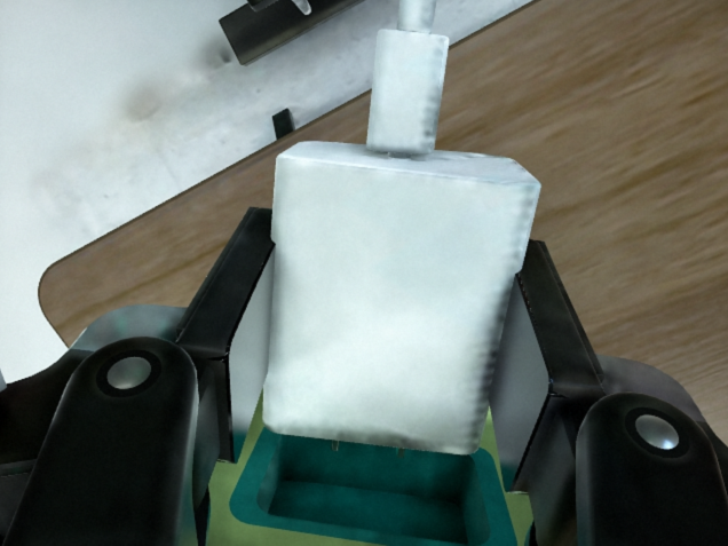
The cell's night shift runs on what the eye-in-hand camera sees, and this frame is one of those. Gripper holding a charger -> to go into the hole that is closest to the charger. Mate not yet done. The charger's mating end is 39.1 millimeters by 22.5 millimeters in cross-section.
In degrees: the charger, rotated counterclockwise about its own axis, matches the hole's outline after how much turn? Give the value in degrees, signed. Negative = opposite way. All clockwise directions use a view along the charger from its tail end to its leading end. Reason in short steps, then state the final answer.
Across its leading end, its midline runs from (332, 441) to (403, 448)
Matched to the hole, that would run from (332, 440) to (403, 449)
So it's rolled about 1° counterclockwise
Final answer: -1
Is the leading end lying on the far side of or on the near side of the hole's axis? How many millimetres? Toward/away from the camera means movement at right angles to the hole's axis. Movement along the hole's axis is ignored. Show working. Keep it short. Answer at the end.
Leading end at (367, 445), hole at (374, 479)
Gap along the axis ≈ 6.4 mm
Pushed straight in, it lands at (363, 471)
Its miss has a component of 5.1 px to the far side
Scale that way ≈ 3.39 px/mm
Offset = 5.1 / 3.39 = 1.5 mm
Final answer: 1.5 mm to the far side
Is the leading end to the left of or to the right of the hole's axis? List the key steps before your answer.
Leading end at (367, 445), hole at (374, 479)
Gap along the axis ≈ 6.4 mm
Pushed straight in, it lands at (363, 471)
Its miss has a component of 12.1 px left
Scale that way ≈ 5.01 px/mm
Offset = 12.1 / 5.01 = 2.4 mm
Final answer: Left
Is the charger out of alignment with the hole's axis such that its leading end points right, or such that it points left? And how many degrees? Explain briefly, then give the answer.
Leading end at (367, 445)
50 mm back along its center line: (400, 197)
If it were straight, that would be at (403, 195)
The difference has a component of 3.4 px left
At about 6.04 px/mm, that's 3.4 / 6.04 = 0.6 mm
Its tail end leans asin(0.6 / 50) = 1° that way, so its leading end points right
Final answer: 1° right
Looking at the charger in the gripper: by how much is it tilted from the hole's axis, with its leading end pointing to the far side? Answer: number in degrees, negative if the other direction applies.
3
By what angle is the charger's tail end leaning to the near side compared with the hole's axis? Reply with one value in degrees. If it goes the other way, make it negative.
3
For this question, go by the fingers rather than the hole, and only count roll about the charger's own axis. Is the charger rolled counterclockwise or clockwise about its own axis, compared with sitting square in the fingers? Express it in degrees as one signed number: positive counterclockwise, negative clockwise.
2
